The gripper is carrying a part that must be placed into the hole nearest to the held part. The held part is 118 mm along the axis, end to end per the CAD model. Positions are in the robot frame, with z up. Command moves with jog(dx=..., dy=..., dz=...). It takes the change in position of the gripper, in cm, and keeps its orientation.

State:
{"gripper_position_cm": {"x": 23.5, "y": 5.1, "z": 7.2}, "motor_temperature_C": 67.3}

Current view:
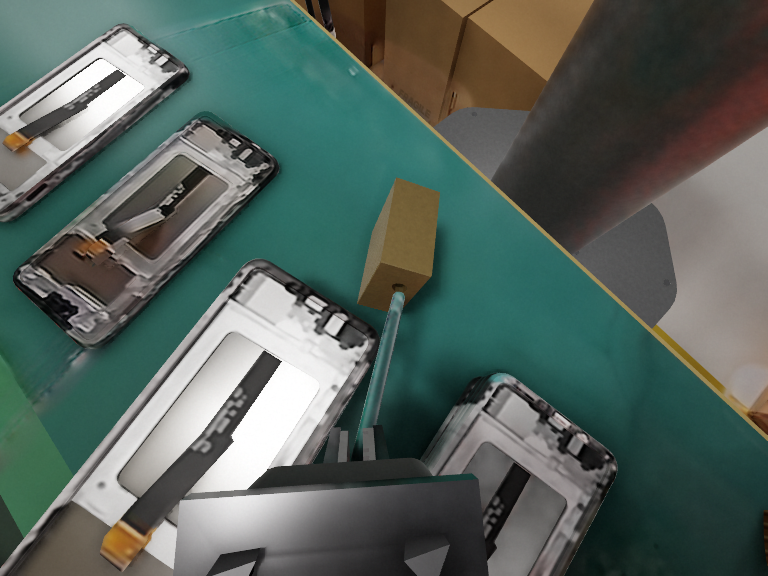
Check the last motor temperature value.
67.3 C
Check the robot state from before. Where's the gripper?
{"x": 23.5, "y": 5.1, "z": 7.2}
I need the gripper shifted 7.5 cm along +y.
jog(dx=0.0, dy=7.5, dz=0.0)
